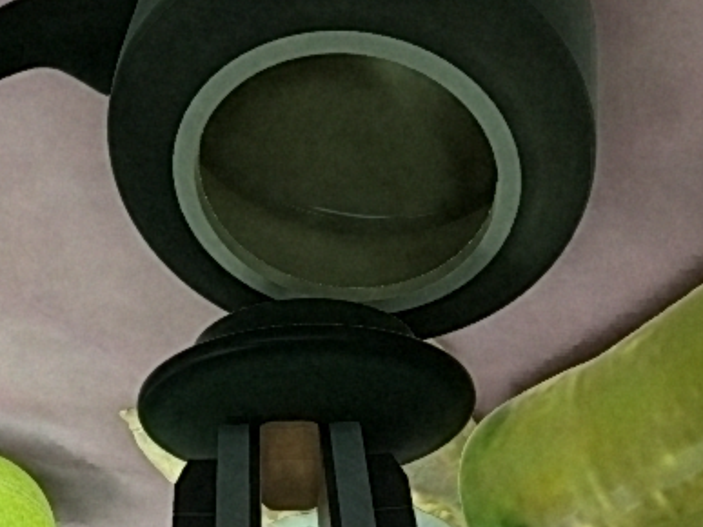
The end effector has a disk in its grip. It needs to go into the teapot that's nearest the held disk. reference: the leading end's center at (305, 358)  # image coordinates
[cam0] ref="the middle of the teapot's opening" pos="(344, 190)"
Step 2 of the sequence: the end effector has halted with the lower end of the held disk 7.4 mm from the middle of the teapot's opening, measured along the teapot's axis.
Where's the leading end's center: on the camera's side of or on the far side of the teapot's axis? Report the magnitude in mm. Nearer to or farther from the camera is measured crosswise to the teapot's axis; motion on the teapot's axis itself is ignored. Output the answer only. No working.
far side, 34.1 mm
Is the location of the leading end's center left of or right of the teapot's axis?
left
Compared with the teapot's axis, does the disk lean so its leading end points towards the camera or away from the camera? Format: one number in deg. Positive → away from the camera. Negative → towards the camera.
-12.1
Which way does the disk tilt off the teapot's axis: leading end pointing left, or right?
left
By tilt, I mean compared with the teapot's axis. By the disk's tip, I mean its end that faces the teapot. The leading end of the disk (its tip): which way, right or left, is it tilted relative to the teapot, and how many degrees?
Left, 9.7°
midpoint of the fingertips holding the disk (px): (291, 488)
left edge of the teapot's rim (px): (193, 168)
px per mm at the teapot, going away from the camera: 4.9
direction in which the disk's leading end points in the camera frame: [-0.01, -0.77, 0.64]
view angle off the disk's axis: 61.1°
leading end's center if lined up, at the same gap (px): (340, 218)
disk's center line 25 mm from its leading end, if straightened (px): (286, 469)
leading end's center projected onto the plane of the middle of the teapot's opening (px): (309, 330)
